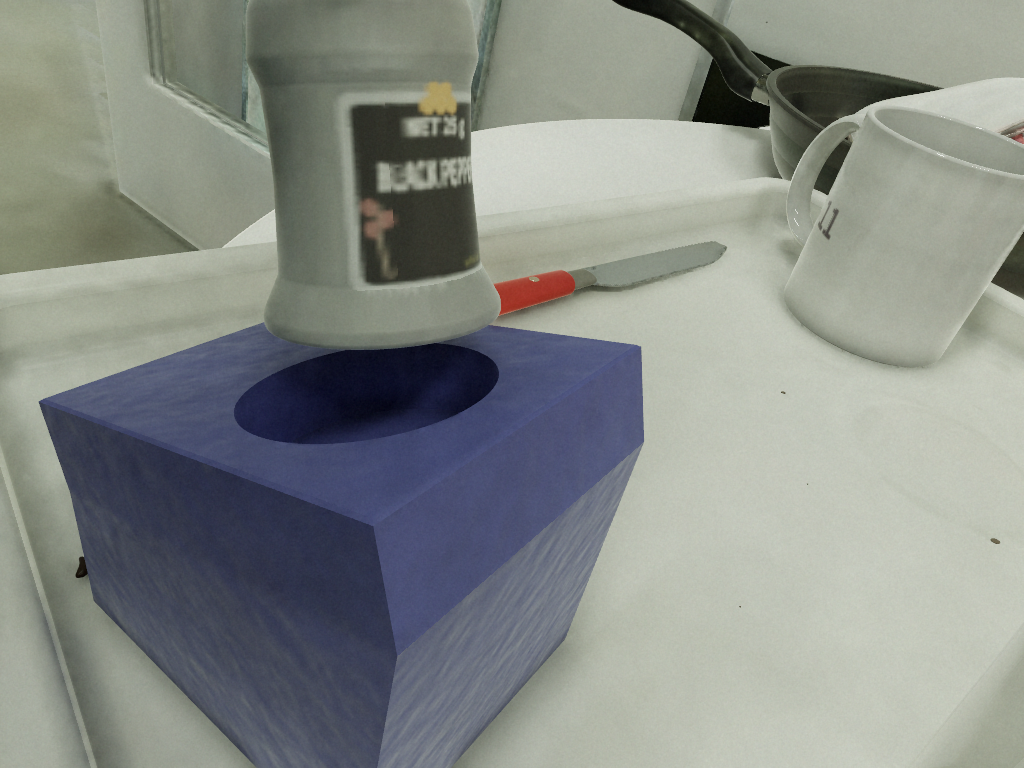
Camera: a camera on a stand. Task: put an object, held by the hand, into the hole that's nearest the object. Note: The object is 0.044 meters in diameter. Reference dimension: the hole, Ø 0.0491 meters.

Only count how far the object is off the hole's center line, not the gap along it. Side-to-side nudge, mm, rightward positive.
-5.1 mm
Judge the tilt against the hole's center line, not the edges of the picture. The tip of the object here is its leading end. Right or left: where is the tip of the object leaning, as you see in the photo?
left
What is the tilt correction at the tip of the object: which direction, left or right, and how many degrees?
Right, 4°
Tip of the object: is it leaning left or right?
Left.
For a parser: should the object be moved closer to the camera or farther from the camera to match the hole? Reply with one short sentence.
It should be moved closer to the camera.
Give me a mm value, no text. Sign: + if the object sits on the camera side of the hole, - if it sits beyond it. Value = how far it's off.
-5.6
